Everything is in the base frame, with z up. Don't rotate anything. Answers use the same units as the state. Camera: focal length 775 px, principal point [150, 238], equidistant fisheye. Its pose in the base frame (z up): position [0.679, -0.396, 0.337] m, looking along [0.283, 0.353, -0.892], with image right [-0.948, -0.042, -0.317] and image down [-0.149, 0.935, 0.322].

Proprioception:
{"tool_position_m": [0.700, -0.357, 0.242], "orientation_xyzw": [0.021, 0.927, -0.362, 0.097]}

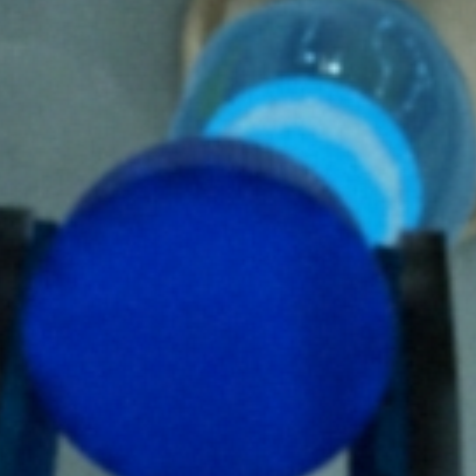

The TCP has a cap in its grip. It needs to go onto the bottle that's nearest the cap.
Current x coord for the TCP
0.700 m
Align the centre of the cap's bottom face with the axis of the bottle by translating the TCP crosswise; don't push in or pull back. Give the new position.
[0.694, -0.359, 0.242]
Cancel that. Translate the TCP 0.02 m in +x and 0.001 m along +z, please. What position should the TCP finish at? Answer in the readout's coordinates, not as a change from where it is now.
[0.720, -0.357, 0.243]
